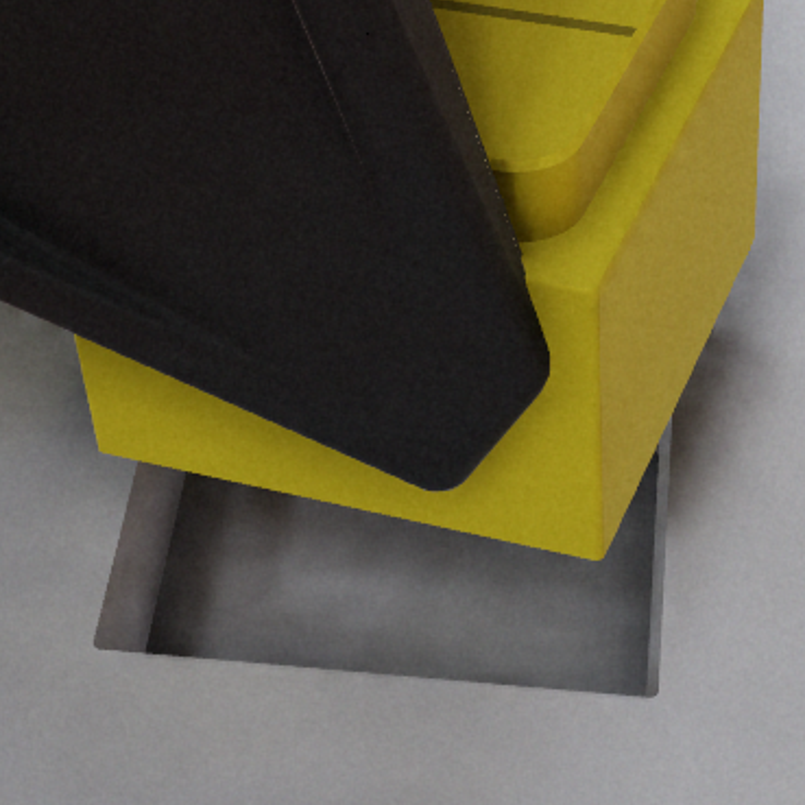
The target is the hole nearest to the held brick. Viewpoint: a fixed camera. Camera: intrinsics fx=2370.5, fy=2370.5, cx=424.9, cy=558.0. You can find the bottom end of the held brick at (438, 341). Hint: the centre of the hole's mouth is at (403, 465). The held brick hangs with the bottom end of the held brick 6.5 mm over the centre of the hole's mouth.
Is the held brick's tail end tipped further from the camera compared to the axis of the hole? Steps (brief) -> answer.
If it were straight, the held brick would be seen about 46° from end-on
It's seen about 51° from end-on
Its tail end leans 51 - 46 = 5° further from the camera, so its leading end points nearer to the camera
Answer: Yes
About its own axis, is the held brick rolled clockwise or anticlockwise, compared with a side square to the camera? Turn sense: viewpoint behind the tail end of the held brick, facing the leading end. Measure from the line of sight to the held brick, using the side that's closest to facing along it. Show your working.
Across its leading end, its midline runs from (208, 296) to (684, 388)
Square to the camera, that would run from (184, 361) to (694, 320)
So it's rolled about 24° clockwise
Answer: Clockwise
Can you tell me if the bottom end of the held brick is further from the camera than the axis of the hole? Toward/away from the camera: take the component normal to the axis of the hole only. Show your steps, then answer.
Leading end at (438, 341), hole at (403, 465)
Gap along the axis ≈ 6.5 mm
Pushed straight in, it lands at (437, 414)
Its miss has a component of 51.1 px further from the camera
Scale that way ≈ 11.43 px/mm
Offset = 51.1 / 11.43 = 4.5 mm
Answer: Yes
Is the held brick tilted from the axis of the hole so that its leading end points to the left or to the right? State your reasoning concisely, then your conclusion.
Leading end at (438, 341)
10 mm back along its center line: (428, 209)
If it were straight, that would be at (441, 219)
The difference has a component of 13.0 px to the left
At about 16.91 px/mm, that's 13.0 / 16.91 = 0.8 mm
Its tail end leans asin(0.8 / 10) = 5° that way, so its leading end points to the right
Answer: Right
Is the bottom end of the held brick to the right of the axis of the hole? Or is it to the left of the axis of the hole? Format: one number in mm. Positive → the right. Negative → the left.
2.1
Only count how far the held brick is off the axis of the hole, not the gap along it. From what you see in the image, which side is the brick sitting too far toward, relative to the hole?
The right
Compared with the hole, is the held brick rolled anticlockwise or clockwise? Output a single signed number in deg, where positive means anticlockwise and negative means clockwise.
-15
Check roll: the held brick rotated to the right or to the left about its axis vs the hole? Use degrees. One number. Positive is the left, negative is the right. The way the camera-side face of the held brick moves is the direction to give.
15
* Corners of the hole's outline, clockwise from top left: (186, 265), (677, 303), (658, 698), (91, 648)
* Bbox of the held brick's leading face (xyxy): [96, 159, 756, 564]
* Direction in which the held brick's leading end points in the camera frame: [0.07, 0.72, 0.69]
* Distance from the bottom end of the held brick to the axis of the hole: 4.9 mm
